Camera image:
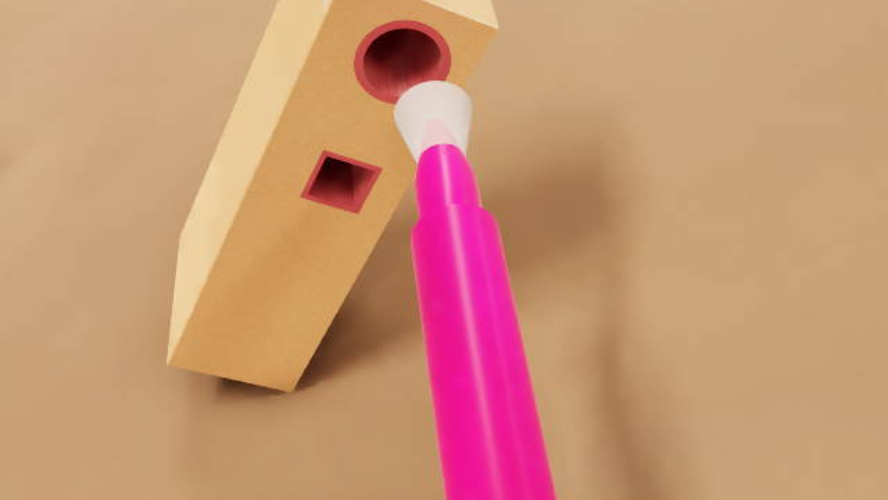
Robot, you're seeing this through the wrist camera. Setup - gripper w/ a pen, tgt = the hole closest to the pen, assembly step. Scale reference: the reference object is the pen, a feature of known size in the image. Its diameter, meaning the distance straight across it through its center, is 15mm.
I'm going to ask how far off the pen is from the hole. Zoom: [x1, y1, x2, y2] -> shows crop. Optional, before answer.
[280, 0, 650, 370]
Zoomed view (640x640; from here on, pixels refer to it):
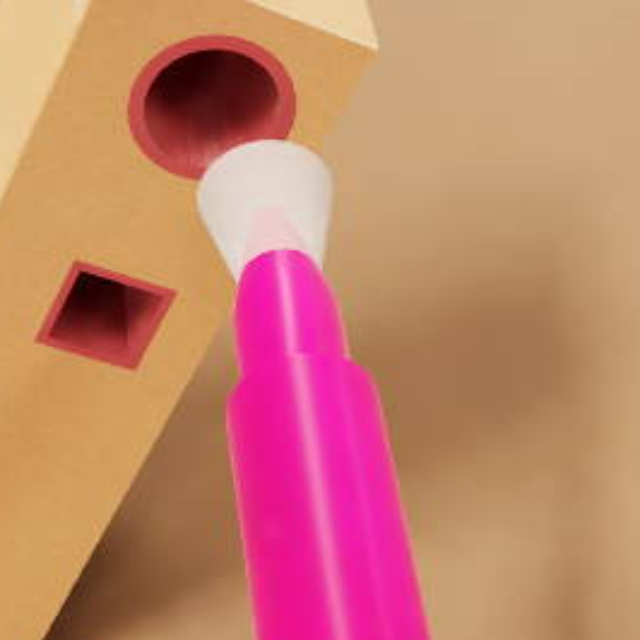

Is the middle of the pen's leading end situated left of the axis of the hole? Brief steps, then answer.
Leading end at (263, 184), hole at (212, 110)
Gap along the axis ≈ 13.7 mm
Pushed straight in, it lands at (250, 117)
Its miss has a component of 36.5 px right
Scale that way ≈ 8.66 px/mm
Offset = 36.5 / 8.66 = 4.2 mm
=> No

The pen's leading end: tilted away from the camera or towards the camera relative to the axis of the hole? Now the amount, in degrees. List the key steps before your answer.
If it were straight, the pen would be seen about 35° from end-on
It's seen about 39° from end-on
Its rear end leans 39 - 35 = 4° away from the camera, so its leading end points towards the camera
=> 4° towards

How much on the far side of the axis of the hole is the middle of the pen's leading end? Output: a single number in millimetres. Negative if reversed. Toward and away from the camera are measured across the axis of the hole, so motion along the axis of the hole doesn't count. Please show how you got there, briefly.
Leading end at (263, 184), hole at (212, 110)
Gap along the axis ≈ 13.7 mm
Pushed straight in, it lands at (250, 117)
Its miss has a component of 13.6 px away from the camera
Scale that way ≈ 7.42 px/mm
Offset = 13.6 / 7.42 = 1.8 mm
=> 1.8
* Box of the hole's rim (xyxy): [143, 49, 280, 168]
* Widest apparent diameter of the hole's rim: 137 px
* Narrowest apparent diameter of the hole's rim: 118 px
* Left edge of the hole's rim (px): (144, 121)
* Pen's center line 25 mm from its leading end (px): (290, 338)
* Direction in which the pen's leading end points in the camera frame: [-0.12, -0.72, 0.69]
